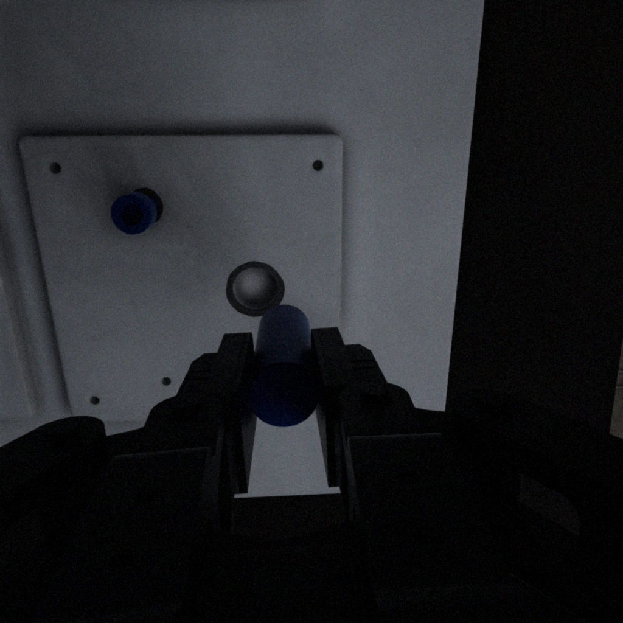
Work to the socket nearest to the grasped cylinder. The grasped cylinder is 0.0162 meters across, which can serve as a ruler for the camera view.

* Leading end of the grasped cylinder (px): [284, 328]
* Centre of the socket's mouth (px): [255, 289]
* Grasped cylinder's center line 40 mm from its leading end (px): [283, 379]
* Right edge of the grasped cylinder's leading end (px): [309, 330]
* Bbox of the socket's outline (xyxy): [232, 267, 278, 310]
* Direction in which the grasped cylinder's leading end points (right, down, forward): [-0.05, -0.28, 0.96]
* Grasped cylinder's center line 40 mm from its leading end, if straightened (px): [285, 389]
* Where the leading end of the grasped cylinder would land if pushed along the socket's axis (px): [283, 296]
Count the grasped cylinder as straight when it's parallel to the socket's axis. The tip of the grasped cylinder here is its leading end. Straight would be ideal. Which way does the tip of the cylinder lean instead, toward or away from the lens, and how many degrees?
Away from the lens, 3°
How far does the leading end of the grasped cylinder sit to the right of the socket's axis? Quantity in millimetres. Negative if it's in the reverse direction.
10.9
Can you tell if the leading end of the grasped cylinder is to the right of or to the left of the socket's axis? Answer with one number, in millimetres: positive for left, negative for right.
-10.9
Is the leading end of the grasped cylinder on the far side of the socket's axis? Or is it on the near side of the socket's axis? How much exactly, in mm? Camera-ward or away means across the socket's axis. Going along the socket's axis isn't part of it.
Far side, 1.8 mm
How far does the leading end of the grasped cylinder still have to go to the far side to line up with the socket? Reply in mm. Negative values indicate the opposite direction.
-1.8
